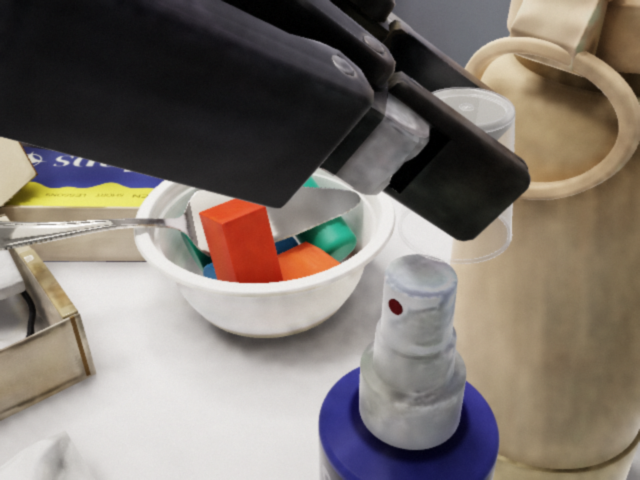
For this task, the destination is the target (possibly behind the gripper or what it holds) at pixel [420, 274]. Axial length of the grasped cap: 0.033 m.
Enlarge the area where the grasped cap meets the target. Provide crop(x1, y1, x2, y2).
crop(350, 70, 630, 350)
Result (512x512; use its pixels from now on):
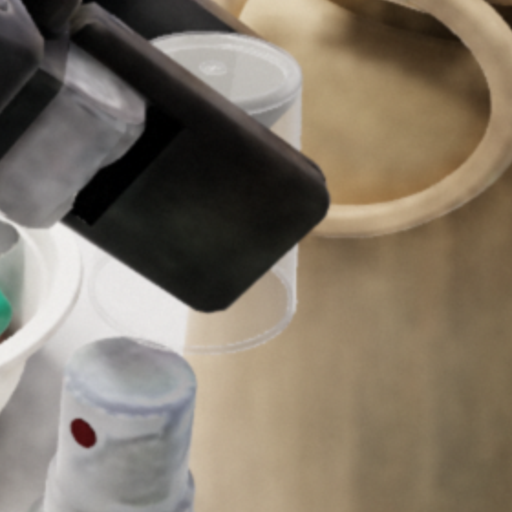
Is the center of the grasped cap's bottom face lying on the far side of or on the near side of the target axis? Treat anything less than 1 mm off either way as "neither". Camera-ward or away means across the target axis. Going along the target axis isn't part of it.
Far side
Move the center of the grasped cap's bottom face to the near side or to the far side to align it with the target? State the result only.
Near side
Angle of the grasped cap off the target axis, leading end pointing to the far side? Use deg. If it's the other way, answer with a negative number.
0
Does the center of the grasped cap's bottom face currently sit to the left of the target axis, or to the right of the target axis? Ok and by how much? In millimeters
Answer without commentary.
Right, 6.8 mm
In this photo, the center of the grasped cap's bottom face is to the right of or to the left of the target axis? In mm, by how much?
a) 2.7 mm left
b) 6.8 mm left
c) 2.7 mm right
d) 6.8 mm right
d
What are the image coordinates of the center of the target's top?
(129, 374)
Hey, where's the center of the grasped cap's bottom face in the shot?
(190, 293)
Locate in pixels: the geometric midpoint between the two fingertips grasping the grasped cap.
(261, 189)
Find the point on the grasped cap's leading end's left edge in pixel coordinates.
(87, 284)
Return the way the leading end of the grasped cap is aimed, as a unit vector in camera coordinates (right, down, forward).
[0.02, 0.82, 0.58]
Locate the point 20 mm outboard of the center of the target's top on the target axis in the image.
(141, 244)
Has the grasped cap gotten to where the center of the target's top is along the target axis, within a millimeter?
No
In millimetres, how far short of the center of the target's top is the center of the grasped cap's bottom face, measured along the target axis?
6.2 mm
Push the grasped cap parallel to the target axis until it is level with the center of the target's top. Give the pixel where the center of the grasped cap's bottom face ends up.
(186, 331)
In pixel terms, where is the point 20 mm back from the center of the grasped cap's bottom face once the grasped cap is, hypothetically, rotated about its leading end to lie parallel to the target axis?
(206, 161)
